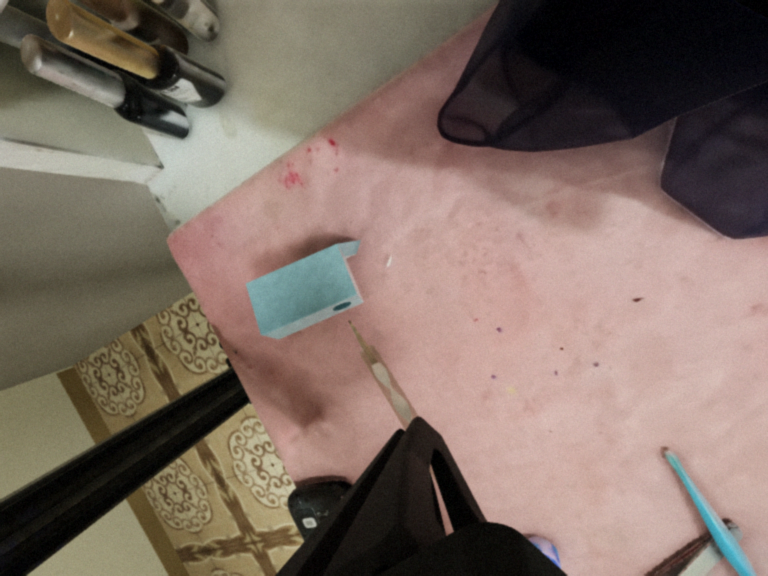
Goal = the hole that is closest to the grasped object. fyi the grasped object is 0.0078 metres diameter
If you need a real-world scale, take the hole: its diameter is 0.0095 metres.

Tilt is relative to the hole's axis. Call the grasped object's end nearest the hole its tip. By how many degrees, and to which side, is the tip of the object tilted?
9° to the left

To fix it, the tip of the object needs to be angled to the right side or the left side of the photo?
It needs to be angled to the right side.

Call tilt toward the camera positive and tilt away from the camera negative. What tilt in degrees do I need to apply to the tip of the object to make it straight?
+10°

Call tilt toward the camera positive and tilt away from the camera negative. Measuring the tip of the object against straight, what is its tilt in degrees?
-10°
